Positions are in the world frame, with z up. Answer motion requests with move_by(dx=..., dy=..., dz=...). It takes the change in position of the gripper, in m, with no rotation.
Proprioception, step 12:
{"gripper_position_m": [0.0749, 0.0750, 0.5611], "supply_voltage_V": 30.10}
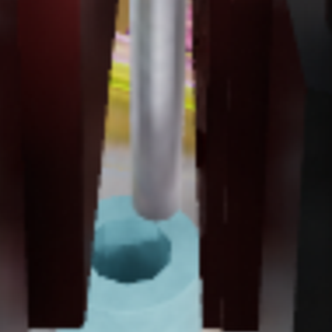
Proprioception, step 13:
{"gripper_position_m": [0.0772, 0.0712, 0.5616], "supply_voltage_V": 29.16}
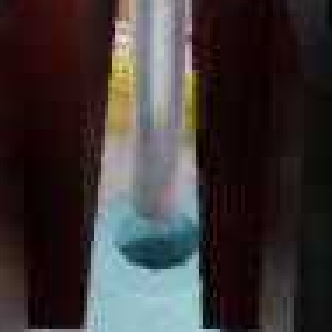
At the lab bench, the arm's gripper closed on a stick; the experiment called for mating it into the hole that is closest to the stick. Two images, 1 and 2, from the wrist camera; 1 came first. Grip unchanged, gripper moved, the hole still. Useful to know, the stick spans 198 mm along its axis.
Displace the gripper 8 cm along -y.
move_by(dx=0.0000, dy=-0.0800, dz=0.0000)

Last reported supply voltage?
29.16 V
